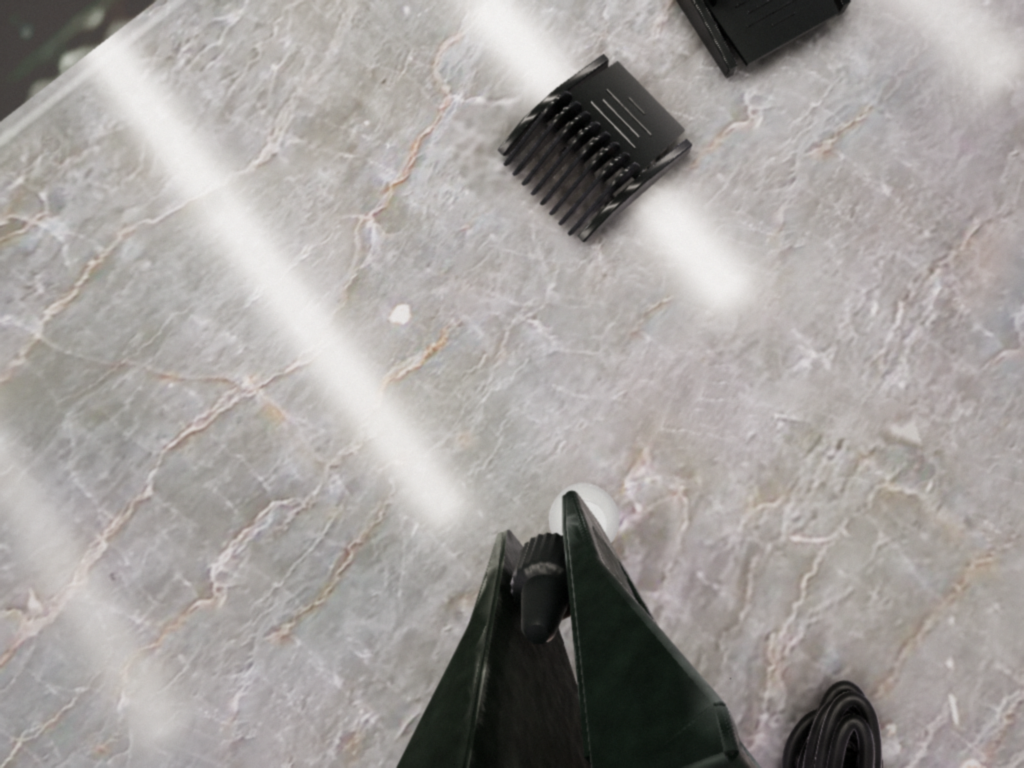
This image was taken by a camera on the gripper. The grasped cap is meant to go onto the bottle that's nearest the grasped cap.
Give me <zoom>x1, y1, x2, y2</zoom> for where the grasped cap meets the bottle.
<zoom>440, 460, 680, 700</zoom>
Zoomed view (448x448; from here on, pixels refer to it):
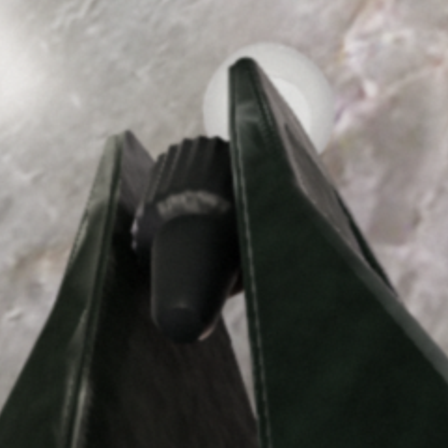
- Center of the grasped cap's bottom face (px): (210, 192)
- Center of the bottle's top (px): (269, 118)
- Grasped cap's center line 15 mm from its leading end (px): (194, 265)
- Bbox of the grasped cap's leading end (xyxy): [146, 134, 275, 248]
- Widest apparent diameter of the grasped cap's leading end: 130 px
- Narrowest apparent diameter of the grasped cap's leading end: 112 px
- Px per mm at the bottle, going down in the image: 7.1
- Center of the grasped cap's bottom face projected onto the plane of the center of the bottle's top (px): (218, 162)
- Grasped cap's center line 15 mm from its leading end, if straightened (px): (206, 209)
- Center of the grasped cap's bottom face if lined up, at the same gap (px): (272, 139)

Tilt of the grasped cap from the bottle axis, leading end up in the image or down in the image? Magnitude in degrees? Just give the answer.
24° up

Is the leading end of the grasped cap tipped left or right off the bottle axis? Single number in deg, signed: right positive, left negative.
5

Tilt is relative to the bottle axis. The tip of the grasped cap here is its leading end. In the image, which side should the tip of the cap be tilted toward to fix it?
Left

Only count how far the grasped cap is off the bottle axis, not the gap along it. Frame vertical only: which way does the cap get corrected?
Toward the top
